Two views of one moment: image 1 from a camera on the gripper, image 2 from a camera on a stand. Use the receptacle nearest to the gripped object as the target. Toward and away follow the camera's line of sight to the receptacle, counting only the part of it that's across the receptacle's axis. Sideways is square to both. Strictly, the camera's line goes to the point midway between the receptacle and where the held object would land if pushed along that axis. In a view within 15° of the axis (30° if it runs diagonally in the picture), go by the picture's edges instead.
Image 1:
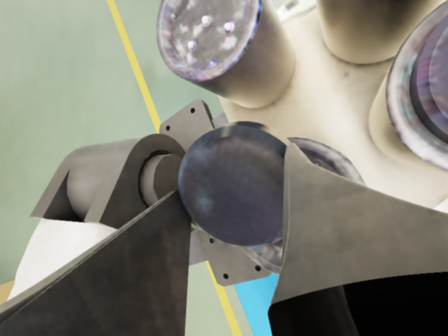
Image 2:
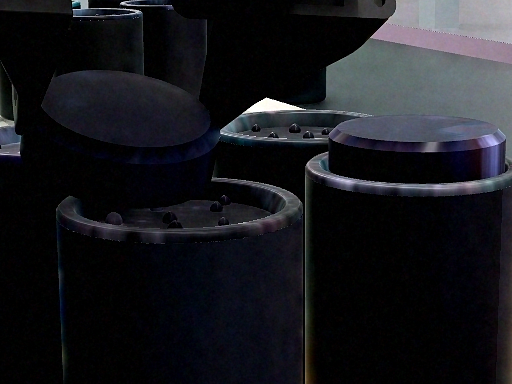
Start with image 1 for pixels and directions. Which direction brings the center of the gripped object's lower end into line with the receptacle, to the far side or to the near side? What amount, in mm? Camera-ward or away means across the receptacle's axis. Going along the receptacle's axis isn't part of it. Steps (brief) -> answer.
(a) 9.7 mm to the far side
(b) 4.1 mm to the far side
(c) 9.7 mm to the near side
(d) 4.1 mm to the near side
Image 1: leading end at [244, 180], receptacle at [287, 209]
Image 2: leading end at [117, 159], receptacle at [179, 202]
Let g be the gap along the axis, d the offset away from image 1's camera, and s the offset downward in image 1
s ≈ -22.3 mm
In image 1 it looks 5.7 mm out along the axis: 0.31 g + 0.91 d + 0.28 s = 5.7
In image 2 it looks 13.2 mm out along the axis: 0.97 g - 0.1 d - 0.2 s = 13.2
Solving: g = 10.0 mm, d = 9.7 mm
So: c
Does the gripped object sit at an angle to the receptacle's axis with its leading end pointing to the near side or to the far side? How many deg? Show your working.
Leading end at [244, 180]
10 mm back along its center line: [240, 187]
If it were straight, that would be at [235, 182]
The difference has a component of 0.9 px to the near side
At about 1.96 px/mm, that's 0.9 / 1.96 = 0.5 mm
Its rear end leans asin(0.5 / 10) = 3° that way, so its leading end points to the far side
So: Far side, 3°
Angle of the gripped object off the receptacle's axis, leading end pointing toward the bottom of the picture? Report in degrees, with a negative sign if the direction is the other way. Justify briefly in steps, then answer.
Leading end at [244, 180]
10 mm back along its center line: [240, 187]
If it were straight, that would be at [235, 182]
The difference has a component of 6.9 px toward the bottom of the picture
At about 2.17 px/mm, that's 6.9 / 2.17 = 3.2 mm
Its rear end leans asin(3.2 / 10) = 19° that way, so its leading end points toward the top of the picture
So: -19
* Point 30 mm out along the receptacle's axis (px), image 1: [270, 225]
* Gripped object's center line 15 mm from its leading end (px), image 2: [124, 115]
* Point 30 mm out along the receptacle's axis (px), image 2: [177, 100]
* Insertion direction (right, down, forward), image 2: [0.01, 0.98, 0.22]
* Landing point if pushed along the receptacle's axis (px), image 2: [118, 191]
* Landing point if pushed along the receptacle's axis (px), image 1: [251, 178]
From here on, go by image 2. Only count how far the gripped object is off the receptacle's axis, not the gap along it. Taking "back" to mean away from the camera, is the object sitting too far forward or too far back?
too far back
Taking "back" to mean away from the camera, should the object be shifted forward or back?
forward
